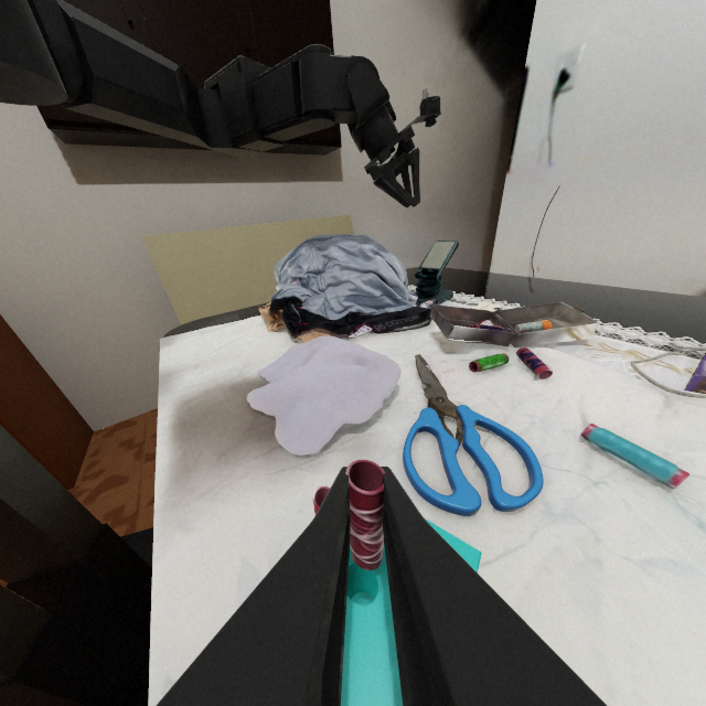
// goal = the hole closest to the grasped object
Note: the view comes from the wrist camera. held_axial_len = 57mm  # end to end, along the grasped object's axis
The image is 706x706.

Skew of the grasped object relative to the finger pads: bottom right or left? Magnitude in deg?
0°

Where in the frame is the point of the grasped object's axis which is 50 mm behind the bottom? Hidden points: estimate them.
(366, 487)

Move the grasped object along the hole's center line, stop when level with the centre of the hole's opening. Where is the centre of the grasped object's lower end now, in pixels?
(367, 563)

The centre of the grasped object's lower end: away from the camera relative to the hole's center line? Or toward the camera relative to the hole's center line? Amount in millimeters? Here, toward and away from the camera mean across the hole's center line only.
away, 6.8 mm

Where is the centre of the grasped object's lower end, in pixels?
(366, 552)

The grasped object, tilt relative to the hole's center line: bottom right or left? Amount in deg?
left, 3°

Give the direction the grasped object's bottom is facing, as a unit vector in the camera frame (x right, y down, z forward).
[0.03, 0.88, 0.48]

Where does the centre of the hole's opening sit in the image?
(360, 582)

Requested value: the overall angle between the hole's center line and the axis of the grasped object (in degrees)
3°
